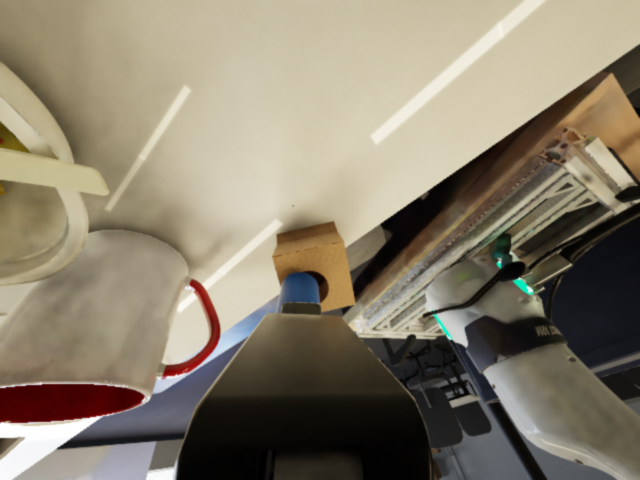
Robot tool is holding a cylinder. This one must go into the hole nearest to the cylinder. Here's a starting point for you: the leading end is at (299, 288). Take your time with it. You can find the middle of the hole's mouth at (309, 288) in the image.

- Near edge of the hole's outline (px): (309, 270)
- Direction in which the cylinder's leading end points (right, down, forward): [-0.05, -0.32, 0.95]
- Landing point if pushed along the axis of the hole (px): (299, 288)
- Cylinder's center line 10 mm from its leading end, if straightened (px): (299, 295)
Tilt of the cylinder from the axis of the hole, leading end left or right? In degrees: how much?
1.1° right
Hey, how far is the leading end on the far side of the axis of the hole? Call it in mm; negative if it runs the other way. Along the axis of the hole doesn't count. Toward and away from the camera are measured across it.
-1
